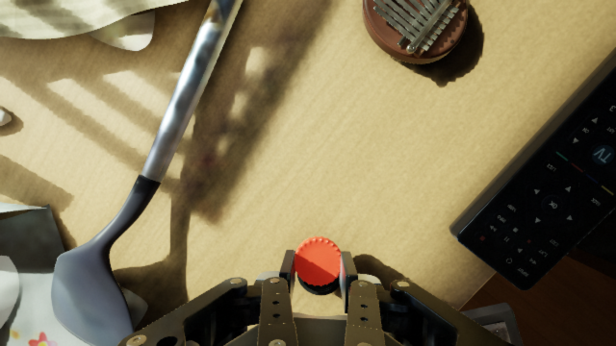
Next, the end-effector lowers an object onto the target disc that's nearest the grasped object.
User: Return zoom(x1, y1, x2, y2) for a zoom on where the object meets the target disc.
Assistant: zoom(230, 190, 380, 340)
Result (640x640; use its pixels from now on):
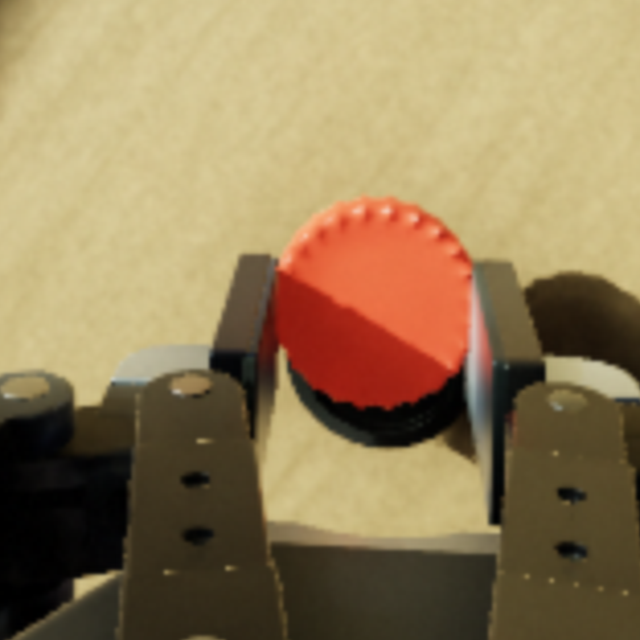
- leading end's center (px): [375, 292]
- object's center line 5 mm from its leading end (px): [376, 305]
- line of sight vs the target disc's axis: 26°
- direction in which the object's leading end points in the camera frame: [0.03, -0.09, 1.00]
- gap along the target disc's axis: 5.7 mm
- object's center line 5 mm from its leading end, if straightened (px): [372, 305]
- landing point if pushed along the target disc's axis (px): [379, 278]
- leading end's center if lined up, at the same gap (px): [376, 372]
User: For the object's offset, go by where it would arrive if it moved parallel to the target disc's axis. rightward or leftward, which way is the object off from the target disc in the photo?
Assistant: leftward
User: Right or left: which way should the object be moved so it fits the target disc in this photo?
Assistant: right
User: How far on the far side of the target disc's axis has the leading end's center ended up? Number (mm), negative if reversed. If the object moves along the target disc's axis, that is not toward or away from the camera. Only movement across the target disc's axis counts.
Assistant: -12.7
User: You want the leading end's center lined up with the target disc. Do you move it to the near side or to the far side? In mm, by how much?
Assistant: far side, 12.7 mm
